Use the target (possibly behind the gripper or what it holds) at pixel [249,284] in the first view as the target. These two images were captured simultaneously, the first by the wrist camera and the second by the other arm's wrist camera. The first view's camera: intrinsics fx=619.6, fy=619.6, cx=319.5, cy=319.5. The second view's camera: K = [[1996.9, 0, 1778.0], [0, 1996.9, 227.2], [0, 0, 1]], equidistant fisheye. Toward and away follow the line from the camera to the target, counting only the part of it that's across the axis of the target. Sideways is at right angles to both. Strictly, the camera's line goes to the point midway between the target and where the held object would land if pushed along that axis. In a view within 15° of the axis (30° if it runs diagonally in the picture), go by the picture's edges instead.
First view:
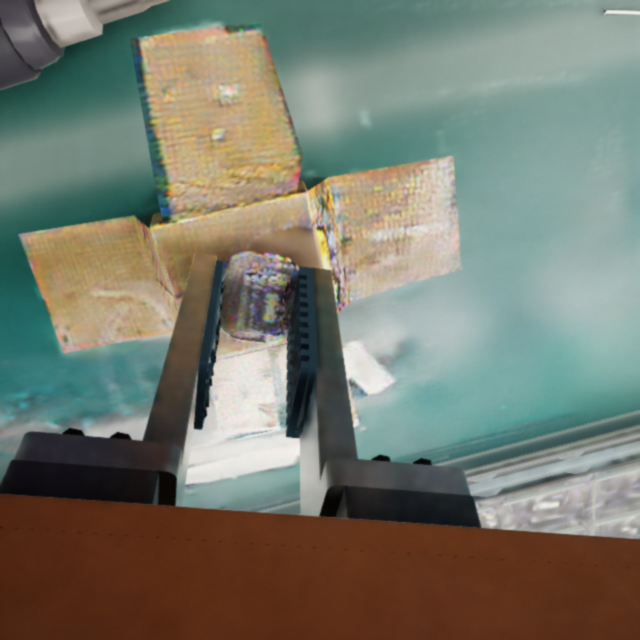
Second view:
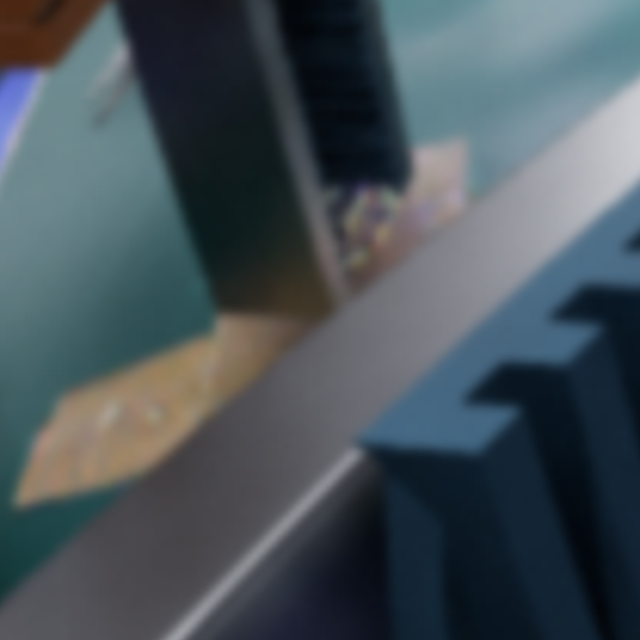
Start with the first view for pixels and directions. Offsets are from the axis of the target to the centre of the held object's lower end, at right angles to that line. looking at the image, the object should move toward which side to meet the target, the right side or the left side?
the left side
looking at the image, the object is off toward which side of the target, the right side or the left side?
the right side
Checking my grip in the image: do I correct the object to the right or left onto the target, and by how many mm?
Left, 2 mm
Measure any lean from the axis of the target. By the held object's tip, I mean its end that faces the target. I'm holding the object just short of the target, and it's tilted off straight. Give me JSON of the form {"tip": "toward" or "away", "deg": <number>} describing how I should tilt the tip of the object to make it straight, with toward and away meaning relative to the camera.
{"tip": "away", "deg": 2}
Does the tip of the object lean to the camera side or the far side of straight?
It leans to the camera side, by 2°.
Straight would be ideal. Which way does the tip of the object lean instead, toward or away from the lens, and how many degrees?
Toward the lens, 2°
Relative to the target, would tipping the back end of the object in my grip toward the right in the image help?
Yes
